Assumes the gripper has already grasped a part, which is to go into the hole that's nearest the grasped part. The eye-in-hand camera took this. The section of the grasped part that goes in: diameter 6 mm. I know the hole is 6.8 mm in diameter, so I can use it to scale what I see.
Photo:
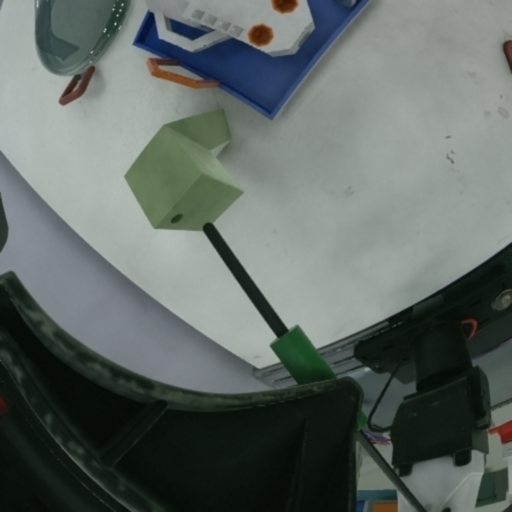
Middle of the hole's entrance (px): (176, 218)
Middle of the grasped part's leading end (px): (205, 223)
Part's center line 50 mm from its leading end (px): (267, 312)
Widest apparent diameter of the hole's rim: 14 px
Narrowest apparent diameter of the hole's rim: 7 px
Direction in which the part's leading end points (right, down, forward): [-0.58, -0.79, 0.23]
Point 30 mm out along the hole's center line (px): (211, 269)
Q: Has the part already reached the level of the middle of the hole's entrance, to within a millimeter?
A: No
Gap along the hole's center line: 9.2 mm
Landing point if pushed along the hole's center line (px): (195, 210)
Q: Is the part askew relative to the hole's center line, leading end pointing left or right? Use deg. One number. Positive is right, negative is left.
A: 2
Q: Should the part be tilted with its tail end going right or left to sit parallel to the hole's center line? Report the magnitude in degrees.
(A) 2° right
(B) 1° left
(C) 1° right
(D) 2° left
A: A
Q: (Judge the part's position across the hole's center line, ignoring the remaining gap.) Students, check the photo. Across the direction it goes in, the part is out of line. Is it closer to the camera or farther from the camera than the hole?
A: Farther
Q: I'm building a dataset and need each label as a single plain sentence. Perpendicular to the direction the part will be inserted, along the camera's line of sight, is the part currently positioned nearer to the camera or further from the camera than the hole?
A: It is positioned further from the camera.
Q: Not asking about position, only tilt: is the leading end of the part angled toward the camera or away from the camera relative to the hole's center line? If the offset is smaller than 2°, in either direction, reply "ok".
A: Away
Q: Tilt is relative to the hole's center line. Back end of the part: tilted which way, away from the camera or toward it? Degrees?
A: Toward the camera, 3°
